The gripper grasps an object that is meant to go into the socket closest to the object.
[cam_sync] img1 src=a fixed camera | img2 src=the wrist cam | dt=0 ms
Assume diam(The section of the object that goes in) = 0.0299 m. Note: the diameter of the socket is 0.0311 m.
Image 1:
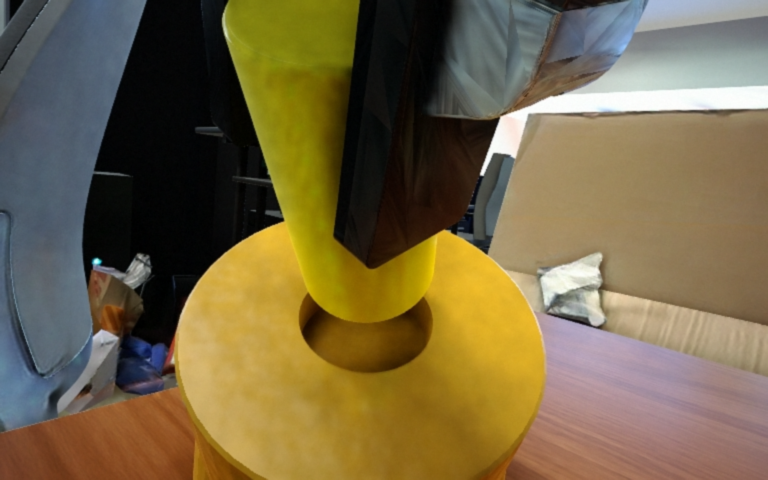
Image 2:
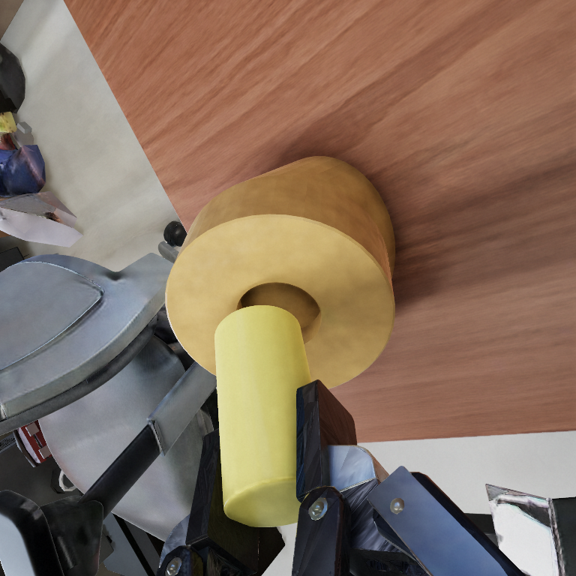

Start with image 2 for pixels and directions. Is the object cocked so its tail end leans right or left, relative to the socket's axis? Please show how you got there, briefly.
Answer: Leading end at (257, 334)
50 mm back along its center line: (275, 469)
If it were straight, that would be at (235, 456)
The difference has a component of 42.2 px right
At about 3.64 px/mm, that's 42.2 / 3.64 = 11.6 mm
Its tail end leans asin(11.6 / 50) = 13° that way, so its leading end points left
Answer: Right

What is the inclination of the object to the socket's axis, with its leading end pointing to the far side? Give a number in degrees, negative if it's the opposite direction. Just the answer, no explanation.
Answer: -7
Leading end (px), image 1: (368, 264)
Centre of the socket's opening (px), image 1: (366, 315)
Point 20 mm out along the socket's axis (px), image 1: (373, 250)
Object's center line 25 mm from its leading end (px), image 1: (362, 189)
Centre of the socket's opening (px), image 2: (278, 317)
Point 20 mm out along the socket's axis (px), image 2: (273, 355)
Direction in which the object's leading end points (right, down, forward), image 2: [-0.14, -0.70, 0.70]
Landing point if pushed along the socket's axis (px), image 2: (261, 315)
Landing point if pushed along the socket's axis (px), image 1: (365, 295)

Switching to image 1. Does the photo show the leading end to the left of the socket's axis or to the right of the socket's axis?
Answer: Left

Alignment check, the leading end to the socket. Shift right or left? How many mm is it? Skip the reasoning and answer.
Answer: 0.8 mm right
